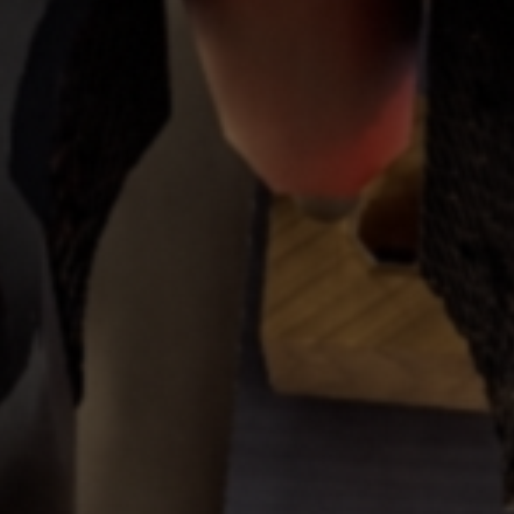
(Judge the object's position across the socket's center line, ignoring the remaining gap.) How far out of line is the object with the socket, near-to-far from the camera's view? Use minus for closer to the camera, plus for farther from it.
+3.3 mm
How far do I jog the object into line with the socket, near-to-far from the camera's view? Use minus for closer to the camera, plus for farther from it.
-3.3 mm
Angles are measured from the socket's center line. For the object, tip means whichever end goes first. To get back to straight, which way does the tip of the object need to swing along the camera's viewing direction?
Toward the camera
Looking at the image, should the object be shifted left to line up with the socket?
No
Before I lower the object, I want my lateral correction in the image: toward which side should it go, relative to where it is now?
The right.
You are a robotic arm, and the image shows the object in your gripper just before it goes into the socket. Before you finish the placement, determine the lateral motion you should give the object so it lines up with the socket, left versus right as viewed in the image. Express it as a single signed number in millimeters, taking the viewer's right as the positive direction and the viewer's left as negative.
+8.3 mm
